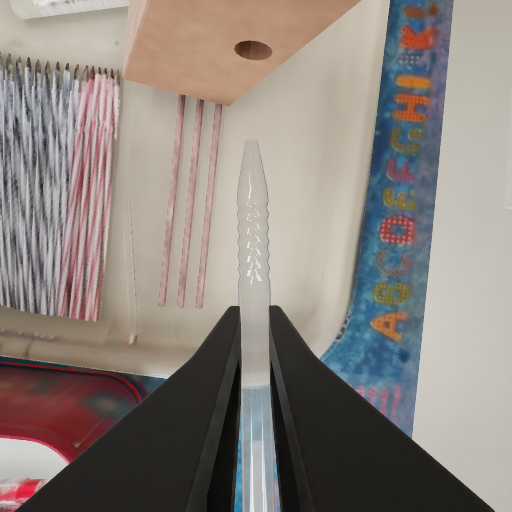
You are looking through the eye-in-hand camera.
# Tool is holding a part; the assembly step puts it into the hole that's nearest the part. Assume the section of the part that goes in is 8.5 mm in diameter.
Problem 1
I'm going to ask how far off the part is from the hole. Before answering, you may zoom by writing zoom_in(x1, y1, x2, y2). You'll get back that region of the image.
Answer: zoom_in(70, 0, 360, 290)
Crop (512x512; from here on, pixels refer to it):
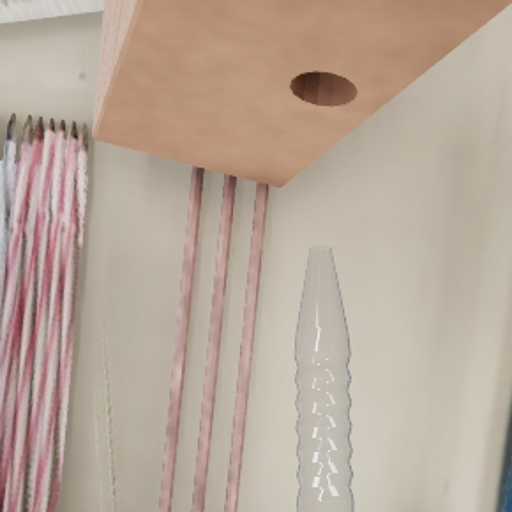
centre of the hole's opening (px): [323, 89]
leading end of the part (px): [320, 248]
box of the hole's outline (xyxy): [290, 71, 357, 106]
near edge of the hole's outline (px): [325, 71]
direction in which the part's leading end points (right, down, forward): [-0.02, -1.00, 0.00]
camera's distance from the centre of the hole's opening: 13.8 cm
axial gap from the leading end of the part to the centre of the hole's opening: 28.4 mm
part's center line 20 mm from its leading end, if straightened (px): [308, 366]
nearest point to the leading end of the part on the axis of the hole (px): [307, 253]
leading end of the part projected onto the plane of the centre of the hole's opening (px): [336, 79]
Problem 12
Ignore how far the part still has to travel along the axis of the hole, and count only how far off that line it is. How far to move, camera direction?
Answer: 4.1 mm away from the camera.
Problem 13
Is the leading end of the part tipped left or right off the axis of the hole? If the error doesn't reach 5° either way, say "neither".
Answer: left
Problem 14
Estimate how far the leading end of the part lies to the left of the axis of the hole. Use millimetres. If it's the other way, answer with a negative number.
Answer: -2.1
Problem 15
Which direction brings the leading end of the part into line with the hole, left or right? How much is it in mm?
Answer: 2.1 mm left
